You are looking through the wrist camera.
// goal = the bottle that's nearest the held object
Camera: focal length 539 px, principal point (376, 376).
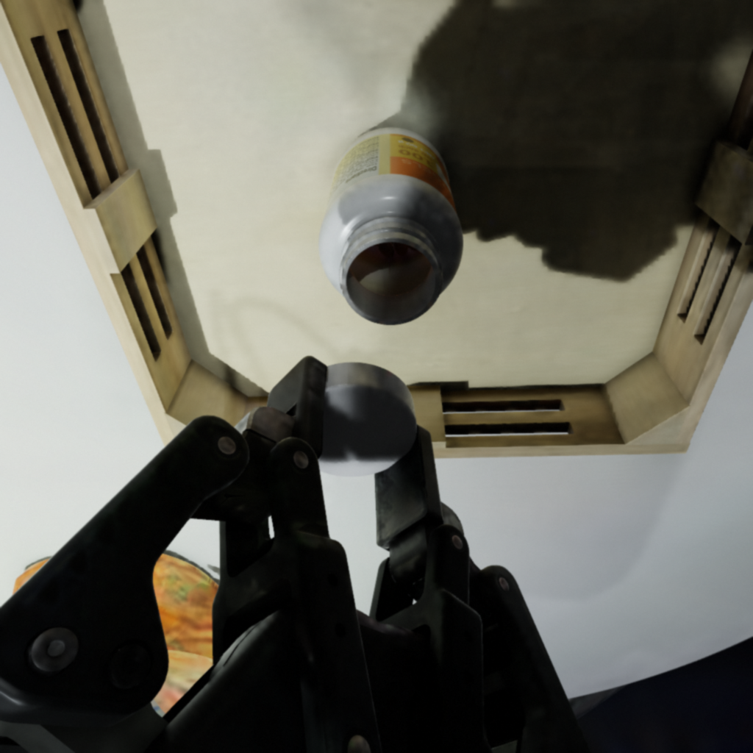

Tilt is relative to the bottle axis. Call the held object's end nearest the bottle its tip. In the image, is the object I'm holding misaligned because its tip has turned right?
No
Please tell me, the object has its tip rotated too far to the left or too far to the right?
Too far to the left.
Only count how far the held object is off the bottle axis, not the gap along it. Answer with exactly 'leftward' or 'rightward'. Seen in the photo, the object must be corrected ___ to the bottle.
rightward
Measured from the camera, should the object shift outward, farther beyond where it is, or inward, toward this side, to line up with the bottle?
Inward
